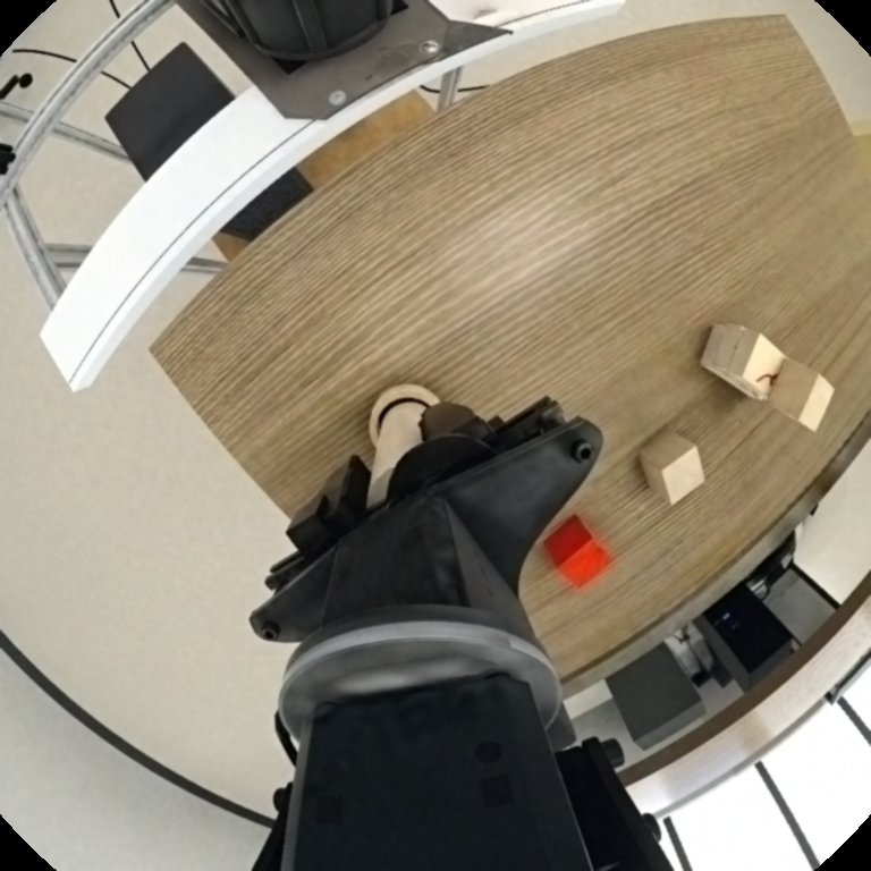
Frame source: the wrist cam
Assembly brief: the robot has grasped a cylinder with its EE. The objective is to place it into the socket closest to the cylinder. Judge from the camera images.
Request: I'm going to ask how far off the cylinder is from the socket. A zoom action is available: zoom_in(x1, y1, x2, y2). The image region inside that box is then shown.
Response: zoom_in(360, 350, 500, 490)
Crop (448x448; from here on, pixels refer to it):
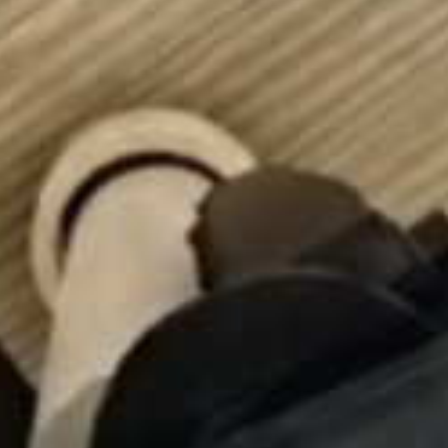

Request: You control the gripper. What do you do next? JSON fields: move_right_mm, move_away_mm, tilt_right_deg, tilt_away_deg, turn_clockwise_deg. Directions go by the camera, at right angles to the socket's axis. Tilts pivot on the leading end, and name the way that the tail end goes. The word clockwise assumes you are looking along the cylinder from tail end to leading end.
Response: {"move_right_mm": -0.7, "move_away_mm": -0.1, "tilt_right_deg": 0, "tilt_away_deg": 4, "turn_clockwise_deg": 0}
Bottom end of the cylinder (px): (159, 254)
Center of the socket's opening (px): (155, 250)
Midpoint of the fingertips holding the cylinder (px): (142, 338)
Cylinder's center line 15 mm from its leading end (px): (161, 280)
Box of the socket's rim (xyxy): [54, 151, 255, 344]
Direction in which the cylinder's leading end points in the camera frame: [-0.08, -0.27, 0.96]
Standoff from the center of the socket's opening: 0.0018 m
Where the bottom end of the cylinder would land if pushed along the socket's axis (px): (159, 251)
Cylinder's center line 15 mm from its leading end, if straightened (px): (160, 286)
